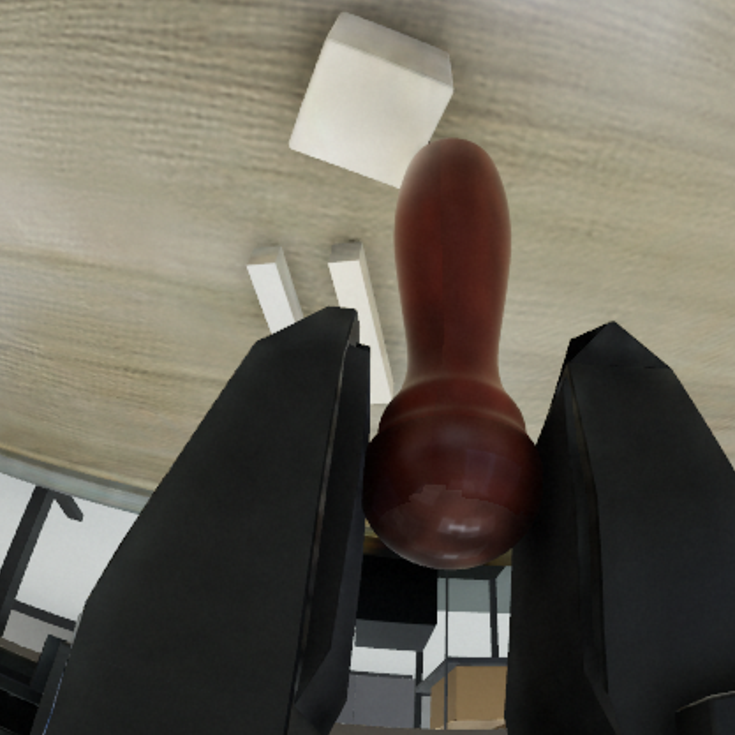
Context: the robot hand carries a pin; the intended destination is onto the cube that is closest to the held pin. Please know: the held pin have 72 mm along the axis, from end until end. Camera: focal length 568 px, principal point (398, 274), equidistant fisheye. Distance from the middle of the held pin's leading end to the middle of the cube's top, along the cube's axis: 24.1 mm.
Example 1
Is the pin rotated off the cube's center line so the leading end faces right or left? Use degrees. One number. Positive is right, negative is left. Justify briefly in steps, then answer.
Leading end at (451, 177)
50 mm back along its center line: (452, 380)
If it were straight, that would be at (463, 388)
The difference has a component of 12.7 px left
At about 8.61 px/mm, that's 12.7 / 8.61 = 1.5 mm
Its tail end leans asin(1.5 / 50) = 2° that way, so its leading end points right
Answer: 2

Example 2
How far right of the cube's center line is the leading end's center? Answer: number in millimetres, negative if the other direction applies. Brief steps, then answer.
Leading end at (451, 177), cube at (367, 119)
Gap along the axis ≈ 24.1 mm
Pushed straight on, it lands at (448, 125)
Its miss has a component of 81.2 px right
Scale that way ≈ 4.53 px/mm
Offset = 81.2 / 4.53 = 17.9 mm
Answer: 17.9

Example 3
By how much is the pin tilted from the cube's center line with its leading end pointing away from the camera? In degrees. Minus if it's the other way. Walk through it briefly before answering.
If it were straight, the pin would be seen about 29° from end-on
It's seen about 27° from end-on
Its tail end leans 29 - 27 = 2° toward the camera, so its leading end points away from the camera
Answer: 2
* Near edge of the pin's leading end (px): (457, 135)
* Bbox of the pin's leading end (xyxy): [405, 135, 497, 216]
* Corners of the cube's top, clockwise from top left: (325, 38), (455, 89), (404, 193), (285, 149)
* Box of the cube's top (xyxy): [285, 38, 455, 193]
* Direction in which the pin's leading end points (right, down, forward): [0.07, -0.60, 0.80]
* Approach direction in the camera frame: [0.05, -0.62, 0.78]
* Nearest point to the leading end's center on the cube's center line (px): (355, 169)
